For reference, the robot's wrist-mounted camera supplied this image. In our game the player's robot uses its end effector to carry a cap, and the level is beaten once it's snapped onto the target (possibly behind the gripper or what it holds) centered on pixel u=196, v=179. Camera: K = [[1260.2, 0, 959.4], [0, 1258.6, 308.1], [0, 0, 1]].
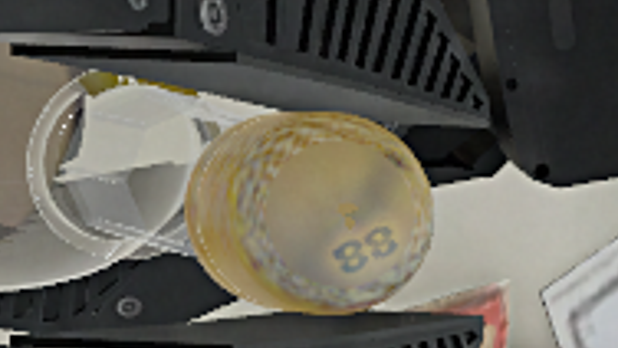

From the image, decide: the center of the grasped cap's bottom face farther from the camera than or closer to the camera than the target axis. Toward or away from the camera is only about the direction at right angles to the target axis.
farther
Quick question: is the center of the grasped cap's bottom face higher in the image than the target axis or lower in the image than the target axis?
lower
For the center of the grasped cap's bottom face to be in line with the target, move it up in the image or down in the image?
up
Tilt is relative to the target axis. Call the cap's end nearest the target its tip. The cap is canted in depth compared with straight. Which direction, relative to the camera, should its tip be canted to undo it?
Toward the camera
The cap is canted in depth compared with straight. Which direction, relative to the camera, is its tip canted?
Away from the camera
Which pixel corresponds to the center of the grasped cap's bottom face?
x=291, y=211
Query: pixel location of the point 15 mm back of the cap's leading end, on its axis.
x=337, y=214
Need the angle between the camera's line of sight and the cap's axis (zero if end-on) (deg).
24°
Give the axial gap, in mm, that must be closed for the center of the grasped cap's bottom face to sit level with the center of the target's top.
17.5 mm
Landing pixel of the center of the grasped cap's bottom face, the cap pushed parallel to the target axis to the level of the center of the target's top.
x=213, y=194
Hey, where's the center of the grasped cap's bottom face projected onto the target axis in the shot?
x=276, y=196
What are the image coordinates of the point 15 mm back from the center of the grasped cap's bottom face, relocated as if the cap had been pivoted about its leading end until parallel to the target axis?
x=363, y=227
